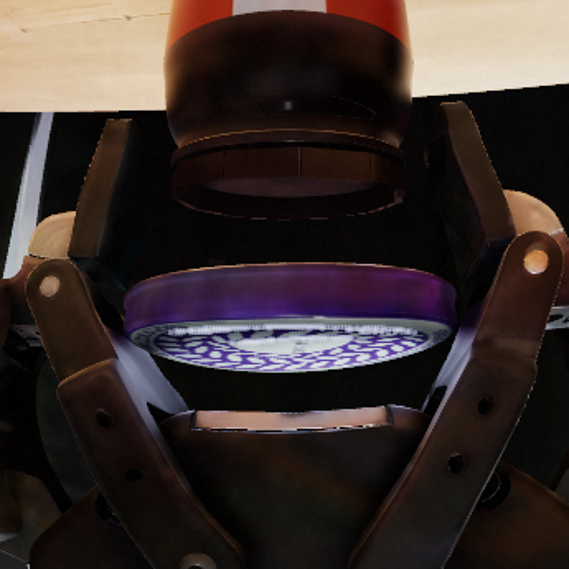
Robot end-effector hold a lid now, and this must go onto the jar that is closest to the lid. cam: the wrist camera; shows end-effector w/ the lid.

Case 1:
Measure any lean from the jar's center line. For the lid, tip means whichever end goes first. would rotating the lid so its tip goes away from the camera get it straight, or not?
no

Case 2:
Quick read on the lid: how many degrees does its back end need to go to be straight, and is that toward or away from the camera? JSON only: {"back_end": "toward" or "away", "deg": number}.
{"back_end": "away", "deg": 18}

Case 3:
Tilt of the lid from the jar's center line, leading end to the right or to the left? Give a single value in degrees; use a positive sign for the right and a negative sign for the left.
-1

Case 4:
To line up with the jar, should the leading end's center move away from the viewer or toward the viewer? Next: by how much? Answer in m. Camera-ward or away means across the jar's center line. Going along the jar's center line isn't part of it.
Hard to tell from this view: somewhere between 0.0120 m away and 0.0230 m away. I'd look again from closer, or from another side.

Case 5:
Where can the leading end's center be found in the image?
[290, 317]

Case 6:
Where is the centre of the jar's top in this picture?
[289, 204]

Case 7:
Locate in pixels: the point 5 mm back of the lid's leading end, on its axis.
[290, 339]

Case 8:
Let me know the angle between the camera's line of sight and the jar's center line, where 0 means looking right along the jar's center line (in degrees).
80

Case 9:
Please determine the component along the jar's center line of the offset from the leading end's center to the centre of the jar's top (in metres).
0.0280

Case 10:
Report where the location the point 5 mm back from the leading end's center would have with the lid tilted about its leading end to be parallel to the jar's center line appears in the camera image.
[290, 340]

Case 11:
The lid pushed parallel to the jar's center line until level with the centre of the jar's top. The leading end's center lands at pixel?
[289, 189]
